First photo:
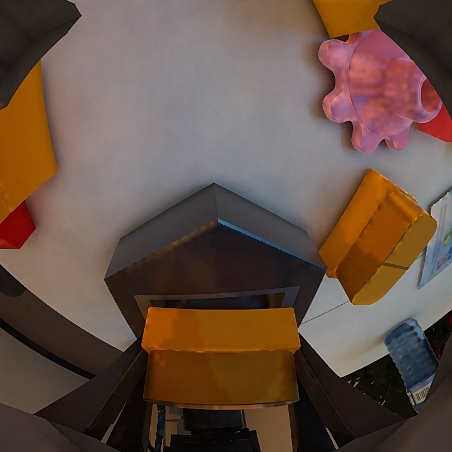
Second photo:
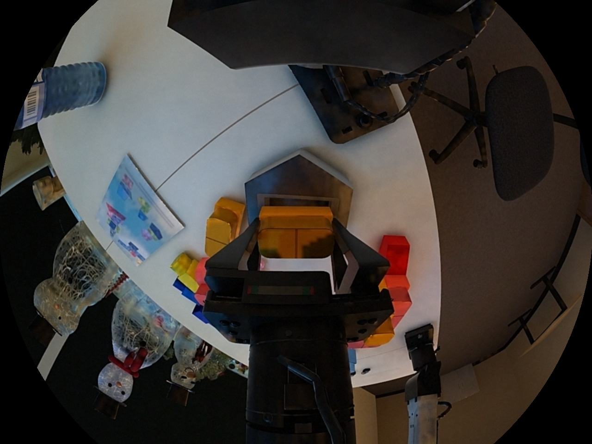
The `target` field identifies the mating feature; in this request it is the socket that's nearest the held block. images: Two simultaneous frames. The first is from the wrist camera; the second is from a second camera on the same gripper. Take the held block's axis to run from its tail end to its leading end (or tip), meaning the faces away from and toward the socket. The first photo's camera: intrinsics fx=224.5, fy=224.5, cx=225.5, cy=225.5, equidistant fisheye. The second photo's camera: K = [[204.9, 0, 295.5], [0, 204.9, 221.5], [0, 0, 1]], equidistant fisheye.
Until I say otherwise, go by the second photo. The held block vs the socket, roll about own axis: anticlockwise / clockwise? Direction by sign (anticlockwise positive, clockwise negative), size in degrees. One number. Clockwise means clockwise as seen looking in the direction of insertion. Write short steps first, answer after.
Across its leading end, its midline runs from (262, 221) to (328, 221)
Matched to the socket, that would run from (262, 220) to (328, 221)
So it's rolled about 1° anticlockwise
Final answer: 1
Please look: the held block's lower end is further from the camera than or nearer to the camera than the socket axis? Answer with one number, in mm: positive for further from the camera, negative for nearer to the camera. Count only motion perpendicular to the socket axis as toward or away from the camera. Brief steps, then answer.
The second photo: leading end at (295, 221), socket at (297, 213)
The first photo: leading end at (221, 324), socket at (218, 316)
Let g be the gap along the axis, d the offset away from the second photo's camera, and s the offset to the right in the second photo
s ≈ -0.2 mm
In the second photo it looks 7.1 mm out along the axis: 0.5 g + 0.86 d = 7.1
In the first photo it looks 4.1 mm out along the axis: 0.85 g - 0.52 d - 0.08 s = 4.1
Solving: g = 7.3 mm, d = 4.0 mm
Final answer: 4.0
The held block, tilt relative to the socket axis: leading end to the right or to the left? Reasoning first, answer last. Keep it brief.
Leading end at (295, 221)
30 mm back along its center line: (296, 238)
If it were straight, that would be at (292, 240)
The difference has a component of 2.9 px to the right
At about 1.22 px/mm, that's 2.9 / 1.22 = 2.4 mm
Its tail end leans asin(2.4 / 30) = 5° that way, so its leading end points to the left
Final answer: left
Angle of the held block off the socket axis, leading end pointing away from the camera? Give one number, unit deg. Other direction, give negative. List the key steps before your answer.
Leading end at (295, 221)
30 mm back along its center line: (296, 238)
If it were straight, that would be at (292, 240)
The difference has a component of 2.8 px nearer to the camera
At about 0.97 px/mm, that's 2.8 / 0.97 = 2.9 mm
Its tail end leans asin(2.9 / 30) = 6° that way, so its leading end points further from the camera
Final answer: 6
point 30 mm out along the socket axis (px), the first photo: (224, 372)
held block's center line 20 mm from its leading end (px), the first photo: (221, 364)
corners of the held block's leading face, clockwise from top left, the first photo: (148, 306), (294, 306), (279, 334), (163, 334)
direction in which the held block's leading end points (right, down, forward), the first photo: [-0.01, -0.64, 0.77]
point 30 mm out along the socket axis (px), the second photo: (294, 231)
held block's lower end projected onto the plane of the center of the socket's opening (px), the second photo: (296, 217)
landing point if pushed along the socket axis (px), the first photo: (220, 312)
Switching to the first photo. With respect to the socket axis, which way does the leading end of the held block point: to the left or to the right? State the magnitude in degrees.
5° right
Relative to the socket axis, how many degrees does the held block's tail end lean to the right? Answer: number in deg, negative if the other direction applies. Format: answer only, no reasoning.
-5
